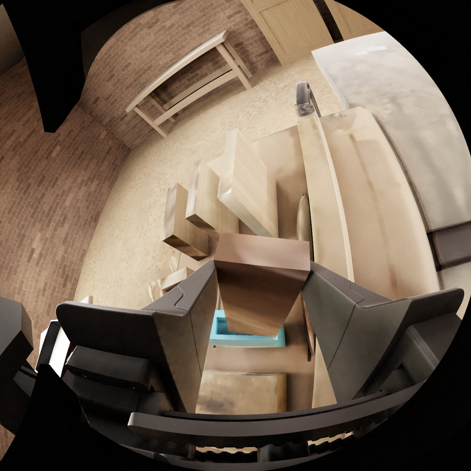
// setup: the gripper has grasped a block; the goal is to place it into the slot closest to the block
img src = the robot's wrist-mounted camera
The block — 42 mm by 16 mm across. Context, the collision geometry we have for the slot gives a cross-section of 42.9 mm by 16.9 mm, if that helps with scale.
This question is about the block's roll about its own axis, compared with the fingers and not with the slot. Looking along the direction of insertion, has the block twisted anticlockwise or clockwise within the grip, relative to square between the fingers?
clockwise
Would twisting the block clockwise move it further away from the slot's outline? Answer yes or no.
Yes
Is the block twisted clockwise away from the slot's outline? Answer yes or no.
Yes
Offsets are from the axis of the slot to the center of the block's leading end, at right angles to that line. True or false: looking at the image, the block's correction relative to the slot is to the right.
False
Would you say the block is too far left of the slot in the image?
No
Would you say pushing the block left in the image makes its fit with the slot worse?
No
